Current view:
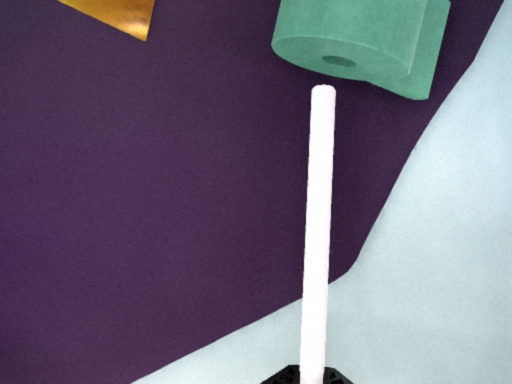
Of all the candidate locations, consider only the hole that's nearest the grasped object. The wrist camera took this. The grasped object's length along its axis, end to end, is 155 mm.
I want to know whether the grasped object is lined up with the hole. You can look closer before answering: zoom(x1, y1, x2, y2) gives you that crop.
zoom(260, 50, 390, 180)
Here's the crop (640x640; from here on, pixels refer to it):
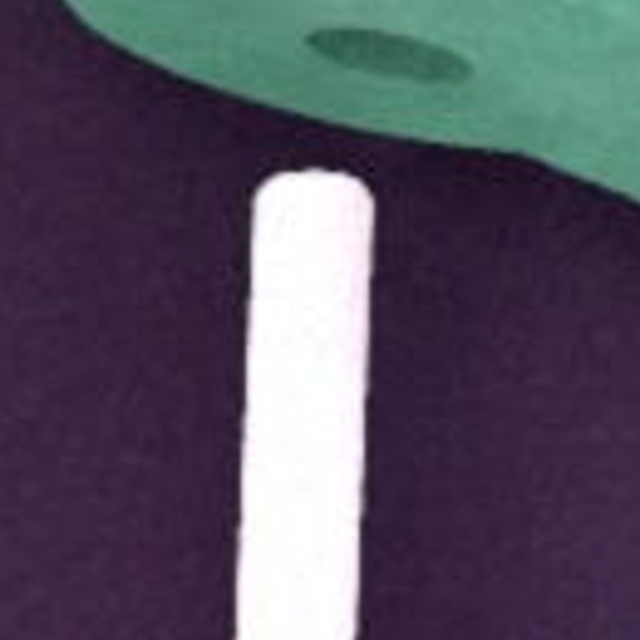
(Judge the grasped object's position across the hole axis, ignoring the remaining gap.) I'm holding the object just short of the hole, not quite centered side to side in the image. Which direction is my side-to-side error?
Leftward.
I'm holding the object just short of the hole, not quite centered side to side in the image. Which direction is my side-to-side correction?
Rightward.
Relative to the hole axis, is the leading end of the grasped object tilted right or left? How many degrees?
left, 10 degrees
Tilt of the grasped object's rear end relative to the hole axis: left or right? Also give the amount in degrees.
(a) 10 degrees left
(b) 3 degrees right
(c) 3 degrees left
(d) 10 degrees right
d
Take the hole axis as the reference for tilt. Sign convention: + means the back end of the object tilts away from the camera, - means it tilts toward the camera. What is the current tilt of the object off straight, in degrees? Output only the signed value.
-5
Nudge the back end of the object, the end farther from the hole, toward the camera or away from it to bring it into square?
Away from it
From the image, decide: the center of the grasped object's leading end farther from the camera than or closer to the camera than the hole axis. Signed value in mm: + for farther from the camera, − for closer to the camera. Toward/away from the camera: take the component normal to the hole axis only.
+1.2
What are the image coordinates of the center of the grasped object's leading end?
(314, 184)
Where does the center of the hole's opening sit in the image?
(388, 55)
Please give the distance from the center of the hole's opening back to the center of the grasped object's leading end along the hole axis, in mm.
10.0 mm
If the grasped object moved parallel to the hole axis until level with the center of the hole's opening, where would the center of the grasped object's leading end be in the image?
(345, 51)
